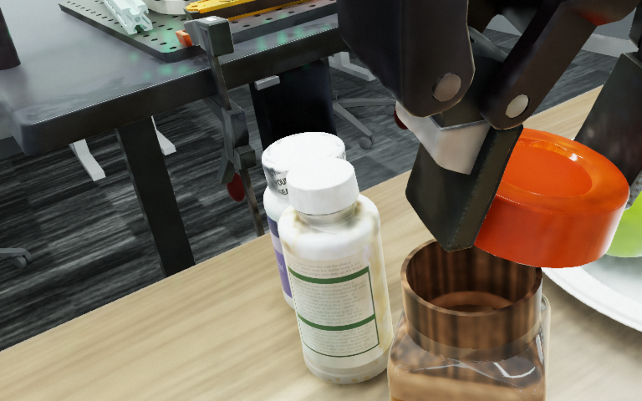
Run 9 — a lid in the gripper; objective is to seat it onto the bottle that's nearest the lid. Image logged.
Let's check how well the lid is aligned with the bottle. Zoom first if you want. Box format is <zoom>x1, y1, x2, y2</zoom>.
<zoom>272, 31, 642, 401</zoom>
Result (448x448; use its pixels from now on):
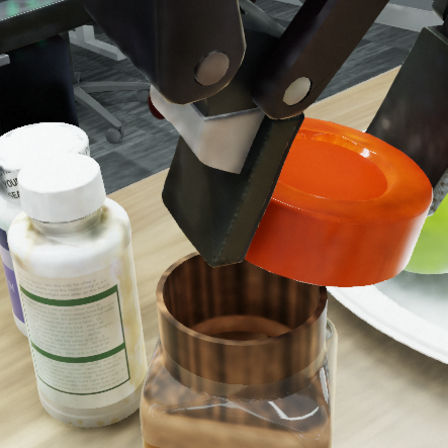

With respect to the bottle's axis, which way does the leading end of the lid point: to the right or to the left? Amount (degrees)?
left, 14 degrees

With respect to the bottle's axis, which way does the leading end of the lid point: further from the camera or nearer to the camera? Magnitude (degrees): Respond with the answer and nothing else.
0 degrees

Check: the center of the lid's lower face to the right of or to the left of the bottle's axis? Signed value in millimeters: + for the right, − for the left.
+13.8

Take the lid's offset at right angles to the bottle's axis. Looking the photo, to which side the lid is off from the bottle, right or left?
Right

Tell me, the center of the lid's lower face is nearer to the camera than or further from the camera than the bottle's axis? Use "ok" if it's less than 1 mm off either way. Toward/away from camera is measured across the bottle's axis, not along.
further

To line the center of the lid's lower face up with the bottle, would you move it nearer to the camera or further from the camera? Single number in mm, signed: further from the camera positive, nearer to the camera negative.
-5.8
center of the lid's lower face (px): (303, 222)
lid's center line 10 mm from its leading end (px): (315, 183)
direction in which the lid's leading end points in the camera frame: [-0.09, 0.83, 0.55]
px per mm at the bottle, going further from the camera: 2.7
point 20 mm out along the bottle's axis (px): (236, 214)

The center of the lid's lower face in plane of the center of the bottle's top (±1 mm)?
no
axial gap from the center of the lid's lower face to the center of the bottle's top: 14.3 mm
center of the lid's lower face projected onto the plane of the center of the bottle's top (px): (302, 275)
